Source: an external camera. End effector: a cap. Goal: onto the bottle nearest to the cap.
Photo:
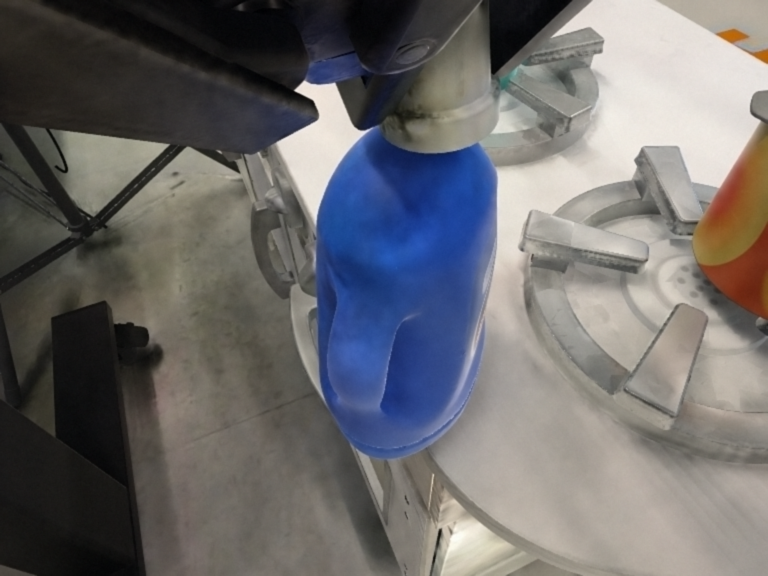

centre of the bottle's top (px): [406, 140]
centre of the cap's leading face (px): [437, 118]
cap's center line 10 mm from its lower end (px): [435, 73]
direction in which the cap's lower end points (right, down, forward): [0.12, 0.65, 0.75]
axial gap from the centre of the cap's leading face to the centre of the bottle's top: 4.7 mm
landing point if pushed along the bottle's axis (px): [436, 137]
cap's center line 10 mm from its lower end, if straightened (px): [440, 74]
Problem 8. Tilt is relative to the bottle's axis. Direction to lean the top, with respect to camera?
Toward the camera.
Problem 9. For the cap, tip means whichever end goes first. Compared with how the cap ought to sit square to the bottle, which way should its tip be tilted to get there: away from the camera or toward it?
Away from the camera
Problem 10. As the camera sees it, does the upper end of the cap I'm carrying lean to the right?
No
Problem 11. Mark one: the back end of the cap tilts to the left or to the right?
left
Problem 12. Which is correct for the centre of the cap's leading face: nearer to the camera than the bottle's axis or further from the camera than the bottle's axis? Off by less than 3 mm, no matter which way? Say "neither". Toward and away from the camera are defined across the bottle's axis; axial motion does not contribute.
neither
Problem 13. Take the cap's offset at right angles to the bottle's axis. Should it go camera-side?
Yes.
